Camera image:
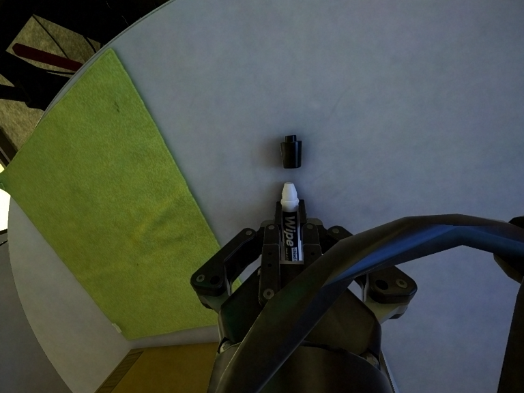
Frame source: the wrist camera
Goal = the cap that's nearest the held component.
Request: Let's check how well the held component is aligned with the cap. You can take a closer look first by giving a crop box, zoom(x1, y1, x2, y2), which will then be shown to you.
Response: zoom(240, 140, 340, 240)
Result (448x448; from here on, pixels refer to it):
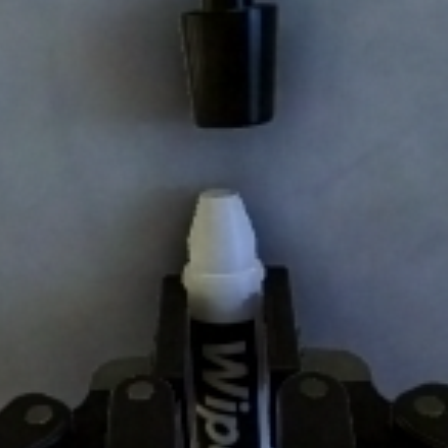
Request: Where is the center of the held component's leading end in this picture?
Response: (219, 193)
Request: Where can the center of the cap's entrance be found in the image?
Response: (234, 121)
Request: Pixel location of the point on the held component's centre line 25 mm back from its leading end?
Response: (224, 301)
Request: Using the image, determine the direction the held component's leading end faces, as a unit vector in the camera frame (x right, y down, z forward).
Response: [-0.09, -0.95, -0.29]
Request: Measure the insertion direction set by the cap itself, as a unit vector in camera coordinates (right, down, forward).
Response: [-0.10, -0.95, -0.31]
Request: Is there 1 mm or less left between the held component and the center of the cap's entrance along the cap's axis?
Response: No
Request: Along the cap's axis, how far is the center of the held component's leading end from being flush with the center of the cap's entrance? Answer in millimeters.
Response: 15.7 mm
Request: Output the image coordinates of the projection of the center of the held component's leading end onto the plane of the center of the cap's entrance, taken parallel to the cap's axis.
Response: (214, 121)
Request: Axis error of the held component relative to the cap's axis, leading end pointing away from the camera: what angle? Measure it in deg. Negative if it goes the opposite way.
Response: 1
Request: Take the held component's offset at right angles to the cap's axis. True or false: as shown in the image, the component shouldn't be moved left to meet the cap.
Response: True
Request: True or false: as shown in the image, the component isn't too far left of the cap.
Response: False
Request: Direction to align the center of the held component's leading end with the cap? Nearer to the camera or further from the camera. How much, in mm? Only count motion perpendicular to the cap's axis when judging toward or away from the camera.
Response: Hard to tell from this view: somewhere between 5.0 mm nearer and 11.0 mm further. A closer look or another angle would help.
